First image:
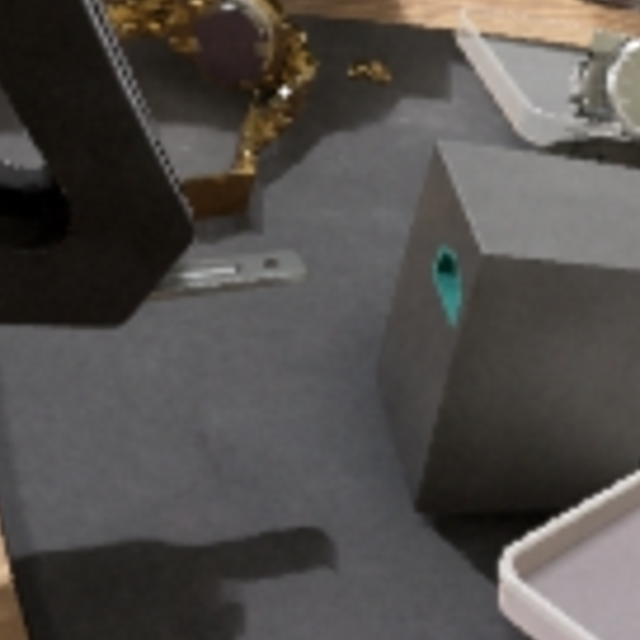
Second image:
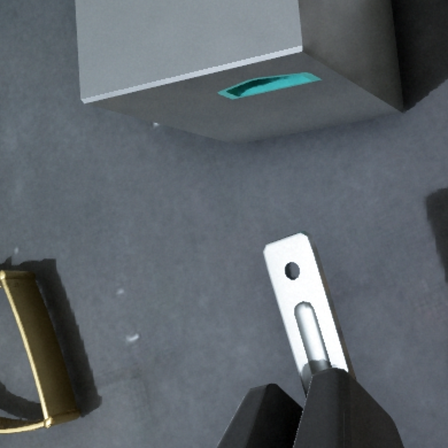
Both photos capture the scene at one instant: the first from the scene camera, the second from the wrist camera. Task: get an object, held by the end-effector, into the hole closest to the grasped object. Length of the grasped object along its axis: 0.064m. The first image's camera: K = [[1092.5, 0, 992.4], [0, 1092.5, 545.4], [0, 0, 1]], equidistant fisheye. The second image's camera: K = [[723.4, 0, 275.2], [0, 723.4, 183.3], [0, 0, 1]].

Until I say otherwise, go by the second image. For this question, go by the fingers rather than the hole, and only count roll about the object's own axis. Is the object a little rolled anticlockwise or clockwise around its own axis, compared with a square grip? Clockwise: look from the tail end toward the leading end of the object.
anticlockwise
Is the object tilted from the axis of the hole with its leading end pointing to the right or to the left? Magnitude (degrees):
left, 11°
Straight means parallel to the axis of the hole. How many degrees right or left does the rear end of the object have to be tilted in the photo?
11° left.
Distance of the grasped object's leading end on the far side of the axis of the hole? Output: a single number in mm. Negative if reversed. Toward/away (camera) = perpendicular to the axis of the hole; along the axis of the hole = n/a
-2
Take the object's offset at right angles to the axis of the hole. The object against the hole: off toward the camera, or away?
toward the camera
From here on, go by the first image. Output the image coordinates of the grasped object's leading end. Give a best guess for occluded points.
[303, 264]
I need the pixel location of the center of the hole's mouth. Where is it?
[448, 278]
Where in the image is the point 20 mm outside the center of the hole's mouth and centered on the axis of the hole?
[299, 267]
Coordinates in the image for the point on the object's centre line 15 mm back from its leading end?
[185, 278]
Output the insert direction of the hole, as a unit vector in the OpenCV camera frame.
[0.68, -0.04, 0.73]
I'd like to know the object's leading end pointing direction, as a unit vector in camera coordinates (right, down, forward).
[0.60, -0.21, 0.77]
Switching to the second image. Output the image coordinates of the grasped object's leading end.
[284, 237]
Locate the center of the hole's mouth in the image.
[264, 84]
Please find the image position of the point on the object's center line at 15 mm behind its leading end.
[320, 357]
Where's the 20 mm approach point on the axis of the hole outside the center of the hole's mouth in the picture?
[278, 239]
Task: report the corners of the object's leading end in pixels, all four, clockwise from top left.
[259, 245], [305, 229], [310, 228], [264, 244]
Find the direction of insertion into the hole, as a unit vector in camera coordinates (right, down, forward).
[-0.09, -0.99, 0.14]
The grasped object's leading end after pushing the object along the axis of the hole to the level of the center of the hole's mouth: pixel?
[270, 80]
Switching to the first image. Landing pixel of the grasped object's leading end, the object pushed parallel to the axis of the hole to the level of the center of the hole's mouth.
[453, 274]
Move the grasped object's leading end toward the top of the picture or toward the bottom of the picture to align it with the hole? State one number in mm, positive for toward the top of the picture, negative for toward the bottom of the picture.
0
